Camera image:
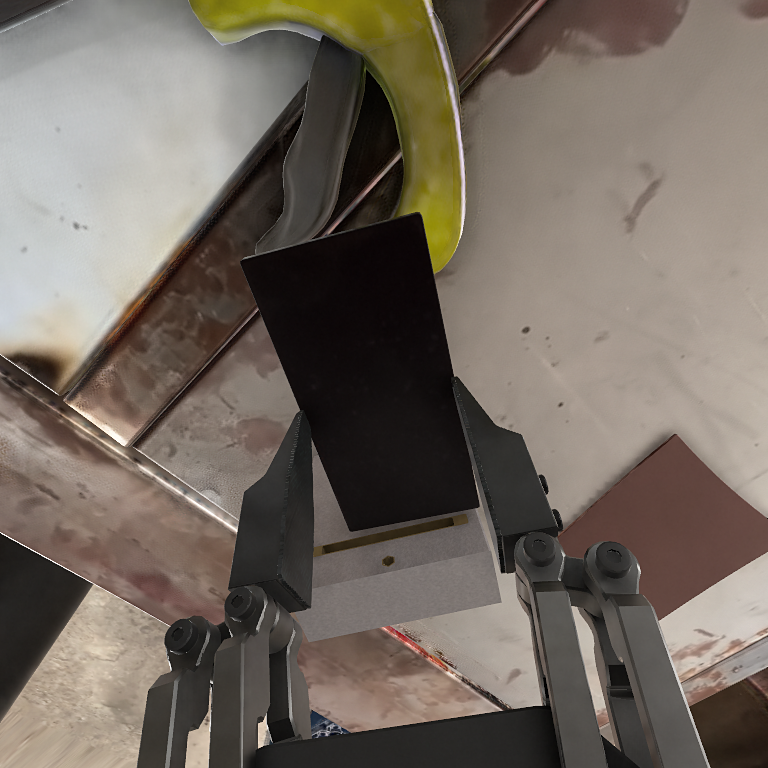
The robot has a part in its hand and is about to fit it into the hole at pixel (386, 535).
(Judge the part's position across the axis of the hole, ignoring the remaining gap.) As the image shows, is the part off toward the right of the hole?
Yes

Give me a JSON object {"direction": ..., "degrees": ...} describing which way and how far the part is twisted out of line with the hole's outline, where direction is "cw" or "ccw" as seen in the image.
{"direction": "cw", "degrees": 2}

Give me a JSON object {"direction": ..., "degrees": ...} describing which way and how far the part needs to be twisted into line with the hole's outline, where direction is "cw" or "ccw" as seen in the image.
{"direction": "ccw", "degrees": 2}

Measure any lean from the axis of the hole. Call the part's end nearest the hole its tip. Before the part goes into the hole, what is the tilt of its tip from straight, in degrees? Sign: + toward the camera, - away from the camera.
-5°

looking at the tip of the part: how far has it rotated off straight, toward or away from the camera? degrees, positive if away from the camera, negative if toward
+5°
